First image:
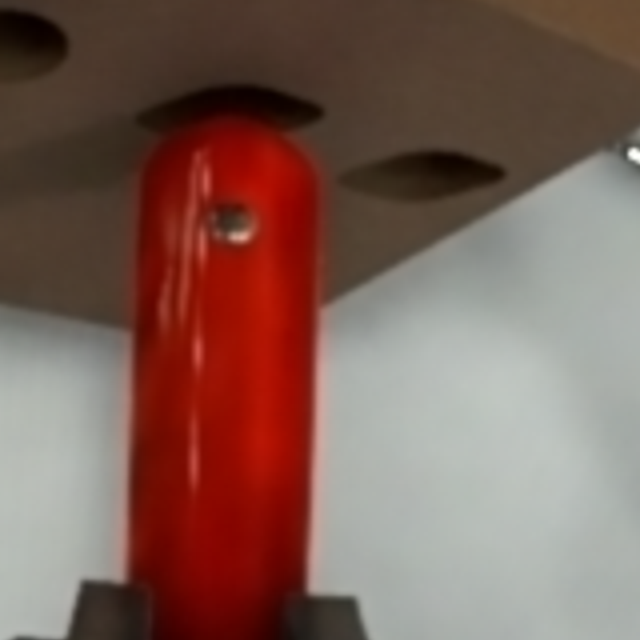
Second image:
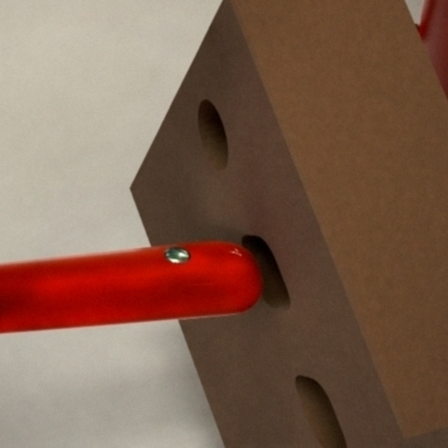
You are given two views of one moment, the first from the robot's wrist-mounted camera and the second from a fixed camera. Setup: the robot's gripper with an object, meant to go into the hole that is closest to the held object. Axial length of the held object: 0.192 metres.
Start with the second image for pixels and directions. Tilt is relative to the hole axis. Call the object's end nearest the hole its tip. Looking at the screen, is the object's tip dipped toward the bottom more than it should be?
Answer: Yes
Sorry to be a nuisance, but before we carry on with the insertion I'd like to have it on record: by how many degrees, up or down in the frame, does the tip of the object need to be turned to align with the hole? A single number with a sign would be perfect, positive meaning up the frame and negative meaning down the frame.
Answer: +8°
